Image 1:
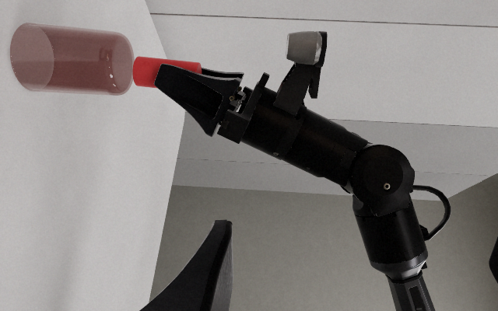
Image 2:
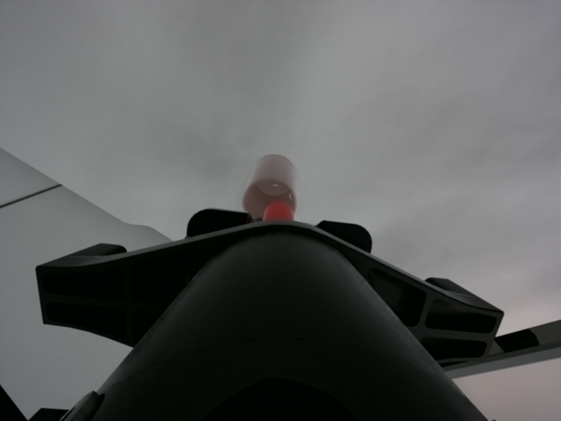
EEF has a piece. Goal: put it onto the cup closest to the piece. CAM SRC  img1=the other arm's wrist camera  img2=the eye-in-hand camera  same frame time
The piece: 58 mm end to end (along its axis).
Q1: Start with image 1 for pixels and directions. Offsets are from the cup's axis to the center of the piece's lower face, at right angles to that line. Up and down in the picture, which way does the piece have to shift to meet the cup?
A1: Up
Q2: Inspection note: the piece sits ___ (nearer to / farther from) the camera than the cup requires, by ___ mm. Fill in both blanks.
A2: Nearer to, 10 mm
